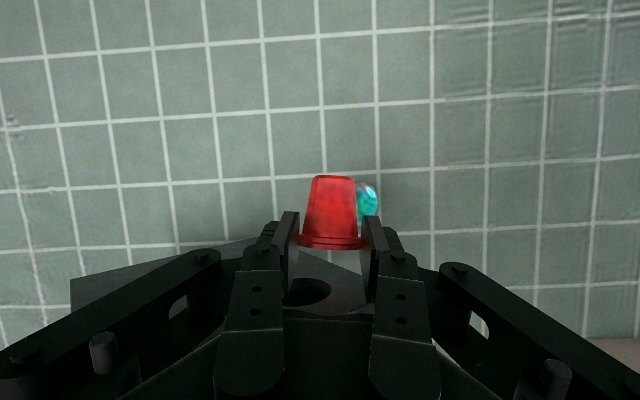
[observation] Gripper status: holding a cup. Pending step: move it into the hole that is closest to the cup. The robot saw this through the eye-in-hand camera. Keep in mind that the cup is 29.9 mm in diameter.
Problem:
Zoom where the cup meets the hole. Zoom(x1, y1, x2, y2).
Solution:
zoom(220, 120, 440, 340)
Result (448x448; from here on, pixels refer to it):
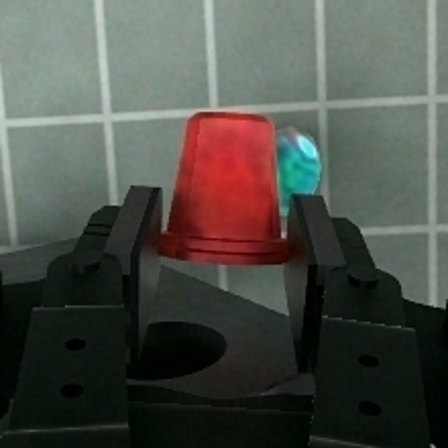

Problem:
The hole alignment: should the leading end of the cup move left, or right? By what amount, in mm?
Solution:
15.5 mm left

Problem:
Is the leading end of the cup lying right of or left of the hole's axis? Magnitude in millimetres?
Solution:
15.5 mm right

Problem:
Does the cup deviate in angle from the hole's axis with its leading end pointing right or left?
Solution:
Left

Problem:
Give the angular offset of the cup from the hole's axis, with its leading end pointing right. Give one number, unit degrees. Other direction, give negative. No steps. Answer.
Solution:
-7

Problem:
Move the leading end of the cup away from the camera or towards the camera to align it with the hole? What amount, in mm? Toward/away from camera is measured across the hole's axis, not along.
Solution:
1.3 mm away

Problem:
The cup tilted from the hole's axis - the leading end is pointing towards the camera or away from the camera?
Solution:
Towards

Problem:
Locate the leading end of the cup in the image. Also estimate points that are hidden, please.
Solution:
[222, 256]

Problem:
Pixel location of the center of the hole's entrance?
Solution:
[159, 348]

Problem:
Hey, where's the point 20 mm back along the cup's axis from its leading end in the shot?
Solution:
[227, 166]

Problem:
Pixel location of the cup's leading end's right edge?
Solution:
[289, 260]

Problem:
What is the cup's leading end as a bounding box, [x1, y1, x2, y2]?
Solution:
[155, 248, 289, 265]

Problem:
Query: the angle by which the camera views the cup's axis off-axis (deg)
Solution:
84

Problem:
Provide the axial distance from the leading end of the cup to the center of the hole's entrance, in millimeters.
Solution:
21.3

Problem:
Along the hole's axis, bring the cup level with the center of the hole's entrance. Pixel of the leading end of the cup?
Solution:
[227, 345]

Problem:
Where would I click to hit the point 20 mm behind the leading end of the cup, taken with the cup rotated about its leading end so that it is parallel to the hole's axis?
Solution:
[217, 168]

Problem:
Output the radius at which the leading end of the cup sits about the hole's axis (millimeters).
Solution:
15.5
